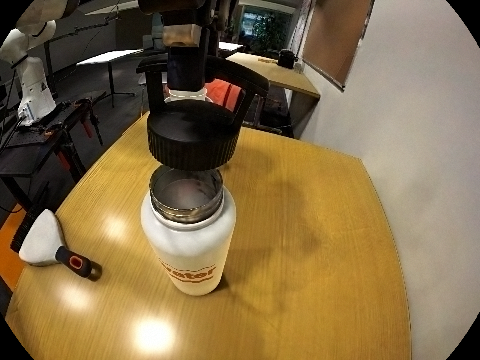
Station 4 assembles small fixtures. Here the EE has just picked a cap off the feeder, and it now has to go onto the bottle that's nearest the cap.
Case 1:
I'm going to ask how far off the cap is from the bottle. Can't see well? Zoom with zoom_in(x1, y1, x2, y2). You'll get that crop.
zoom_in(60, 20, 280, 240)
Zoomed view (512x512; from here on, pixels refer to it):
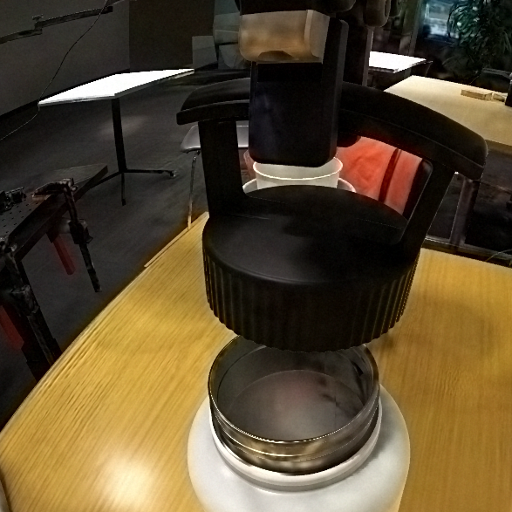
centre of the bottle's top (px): (292, 372)
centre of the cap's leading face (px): (307, 285)
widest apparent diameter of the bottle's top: 173 px
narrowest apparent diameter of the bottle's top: 127 px
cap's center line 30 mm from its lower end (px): (315, 204)
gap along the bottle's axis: 20.7 mm
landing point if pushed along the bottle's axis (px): (307, 332)
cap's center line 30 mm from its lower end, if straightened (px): (308, 203)
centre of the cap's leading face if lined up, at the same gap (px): (289, 323)
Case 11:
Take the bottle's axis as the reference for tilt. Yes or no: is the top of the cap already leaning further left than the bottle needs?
no
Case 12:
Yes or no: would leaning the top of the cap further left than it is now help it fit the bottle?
yes
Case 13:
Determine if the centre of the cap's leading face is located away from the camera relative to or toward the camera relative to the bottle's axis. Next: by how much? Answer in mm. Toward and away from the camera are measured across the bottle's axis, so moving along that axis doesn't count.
away, 20.1 mm
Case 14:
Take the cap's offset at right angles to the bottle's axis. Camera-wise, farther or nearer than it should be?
Farther
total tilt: 4°
